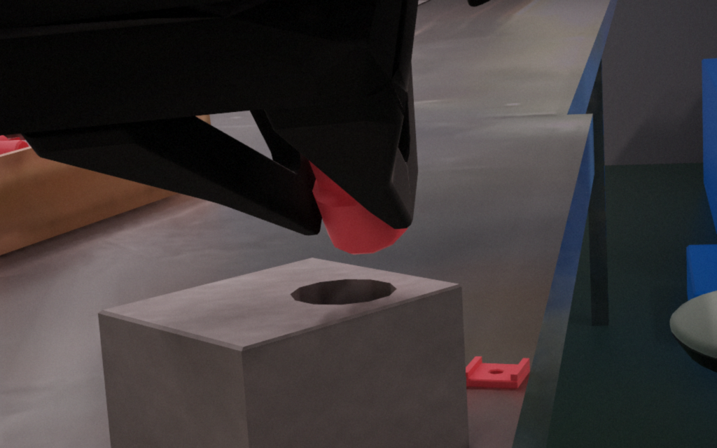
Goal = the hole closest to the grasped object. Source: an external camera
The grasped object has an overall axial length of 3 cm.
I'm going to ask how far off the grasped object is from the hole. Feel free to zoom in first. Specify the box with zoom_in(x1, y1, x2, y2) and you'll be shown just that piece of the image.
zoom_in(230, 70, 540, 380)
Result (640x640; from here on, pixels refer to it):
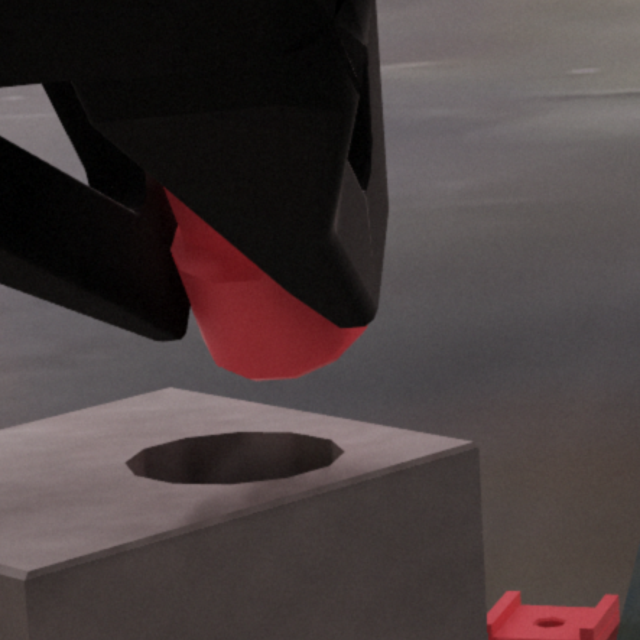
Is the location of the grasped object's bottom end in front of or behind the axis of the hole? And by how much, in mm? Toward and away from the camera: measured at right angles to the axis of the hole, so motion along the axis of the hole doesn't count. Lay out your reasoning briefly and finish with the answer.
Bottom at (291, 324), hole at (234, 457)
Gap along the axis ≈ 13.6 mm
Pushed straight in, it lands at (299, 458)
Its miss has a component of 5.2 px toward the viewer
Scale that way ≈ 2.37 px/mm
Offset = 5.2 / 2.37 = 2.2 mm
Final answer: In front, 2.2 mm
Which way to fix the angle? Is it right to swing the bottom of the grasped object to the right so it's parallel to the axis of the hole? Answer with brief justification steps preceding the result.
Bottom at (291, 324)
10 mm back along its center line: (263, 249)
If it were straight, that would be at (285, 224)
The difference has a component of 23.7 px to the left
At about 10.29 px/mm, that's 23.7 / 10.29 = 2.3 mm
Its top leans asin(2.3 / 10) = 13° that way, so its bottom points to the right
Final answer: No
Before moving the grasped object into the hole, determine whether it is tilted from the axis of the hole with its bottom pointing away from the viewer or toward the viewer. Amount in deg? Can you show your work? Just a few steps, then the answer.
If it were straight, the grasped object would be seen about 79° from end-on
It's seen about 50° from end-on
Its top leans 79 - 50 = 29° toward the viewer, so its bottom points away from the viewer
Final answer: Away, 29 degrees
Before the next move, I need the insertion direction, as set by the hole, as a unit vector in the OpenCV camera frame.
[0.06, 0.98, 0.19]
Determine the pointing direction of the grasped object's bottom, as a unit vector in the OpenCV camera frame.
[0.27, 0.72, 0.64]
